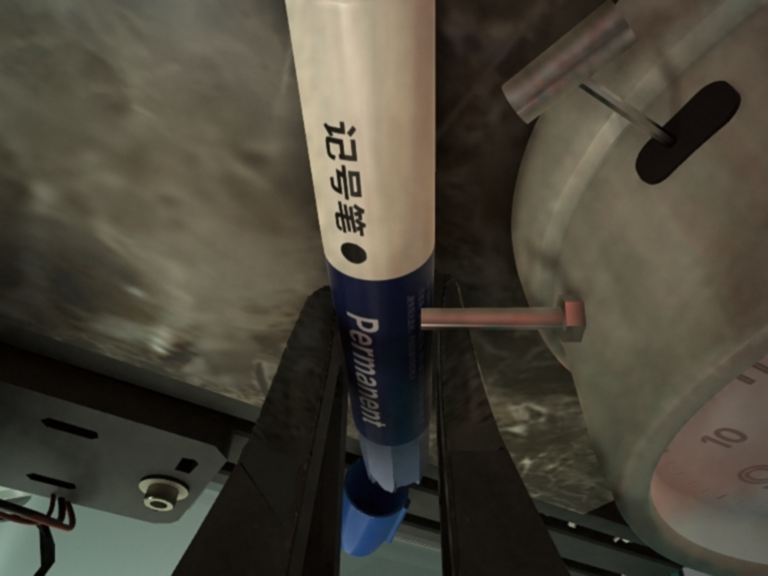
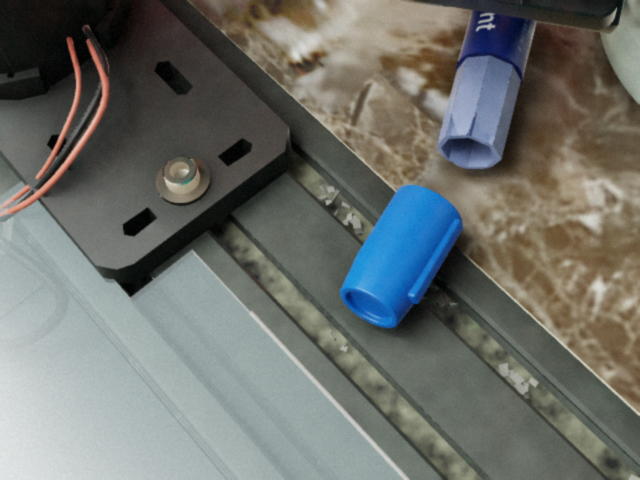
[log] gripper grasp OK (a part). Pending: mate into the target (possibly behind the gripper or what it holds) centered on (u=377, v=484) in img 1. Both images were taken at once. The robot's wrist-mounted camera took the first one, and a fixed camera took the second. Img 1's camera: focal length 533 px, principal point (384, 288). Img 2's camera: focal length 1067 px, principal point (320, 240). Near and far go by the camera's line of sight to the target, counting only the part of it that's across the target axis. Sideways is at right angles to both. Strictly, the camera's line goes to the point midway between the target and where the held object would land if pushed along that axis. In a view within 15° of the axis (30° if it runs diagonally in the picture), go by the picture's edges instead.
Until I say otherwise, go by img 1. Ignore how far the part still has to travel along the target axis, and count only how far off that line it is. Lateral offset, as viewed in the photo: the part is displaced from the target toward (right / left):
Right

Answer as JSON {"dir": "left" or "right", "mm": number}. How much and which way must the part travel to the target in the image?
{"dir": "left", "mm": 2.7}

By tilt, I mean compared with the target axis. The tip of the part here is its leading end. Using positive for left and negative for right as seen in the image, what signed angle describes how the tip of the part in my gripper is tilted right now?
-12°

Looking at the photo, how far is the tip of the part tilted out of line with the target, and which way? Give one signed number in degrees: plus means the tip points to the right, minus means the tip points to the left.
12°

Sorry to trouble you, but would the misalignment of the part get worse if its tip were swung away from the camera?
Yes

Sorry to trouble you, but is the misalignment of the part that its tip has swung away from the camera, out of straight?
Yes

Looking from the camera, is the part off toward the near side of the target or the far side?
Near side

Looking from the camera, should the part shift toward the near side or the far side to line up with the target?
Far side

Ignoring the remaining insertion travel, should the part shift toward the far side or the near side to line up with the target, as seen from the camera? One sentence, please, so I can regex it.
It should shift toward the far side.
